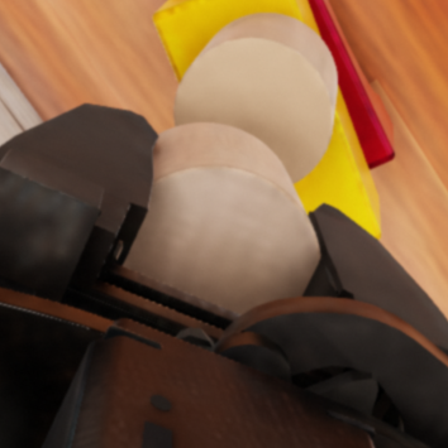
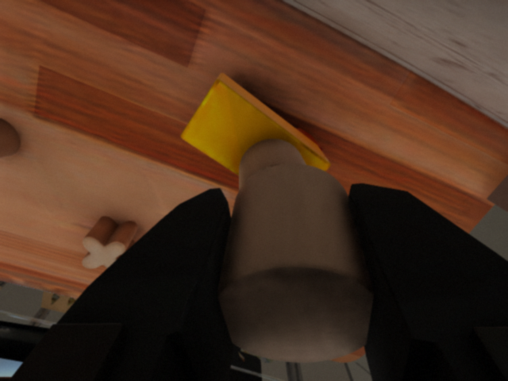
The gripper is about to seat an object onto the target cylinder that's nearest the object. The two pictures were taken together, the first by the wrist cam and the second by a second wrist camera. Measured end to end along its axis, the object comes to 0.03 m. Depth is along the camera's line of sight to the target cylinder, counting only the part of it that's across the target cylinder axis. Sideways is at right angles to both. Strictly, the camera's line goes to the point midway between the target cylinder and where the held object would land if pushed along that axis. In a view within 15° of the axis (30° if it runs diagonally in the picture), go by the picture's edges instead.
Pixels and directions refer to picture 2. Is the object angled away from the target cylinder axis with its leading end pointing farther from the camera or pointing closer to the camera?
Closer

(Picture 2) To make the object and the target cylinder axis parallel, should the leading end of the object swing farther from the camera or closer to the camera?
Farther

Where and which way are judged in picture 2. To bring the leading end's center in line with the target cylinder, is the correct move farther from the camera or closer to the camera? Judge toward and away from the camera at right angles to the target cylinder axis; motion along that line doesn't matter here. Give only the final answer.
Farther

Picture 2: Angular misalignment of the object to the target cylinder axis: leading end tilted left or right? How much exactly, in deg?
9° right
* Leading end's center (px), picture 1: (204, 212)
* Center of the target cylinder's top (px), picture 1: (252, 118)
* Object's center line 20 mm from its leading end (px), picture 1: (209, 250)
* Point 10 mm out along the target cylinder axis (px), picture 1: (246, 132)
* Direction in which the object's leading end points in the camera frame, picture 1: [-0.10, -0.30, 0.95]
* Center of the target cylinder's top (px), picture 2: (279, 202)
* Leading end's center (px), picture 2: (290, 212)
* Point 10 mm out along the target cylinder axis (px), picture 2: (283, 217)
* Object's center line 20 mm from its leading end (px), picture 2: (293, 275)
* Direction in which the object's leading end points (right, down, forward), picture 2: [0.08, -0.57, 0.82]
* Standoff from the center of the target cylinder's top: 0.0244 m
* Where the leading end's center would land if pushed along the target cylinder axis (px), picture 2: (279, 174)
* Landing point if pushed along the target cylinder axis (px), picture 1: (223, 168)

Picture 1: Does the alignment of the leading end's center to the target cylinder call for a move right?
Yes

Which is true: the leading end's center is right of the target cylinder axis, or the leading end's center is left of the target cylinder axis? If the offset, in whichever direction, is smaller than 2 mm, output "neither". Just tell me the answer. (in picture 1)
neither

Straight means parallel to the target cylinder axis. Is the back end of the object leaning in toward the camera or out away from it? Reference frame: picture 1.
toward

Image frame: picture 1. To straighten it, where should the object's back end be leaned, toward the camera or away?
It should be leaned away from the camera.
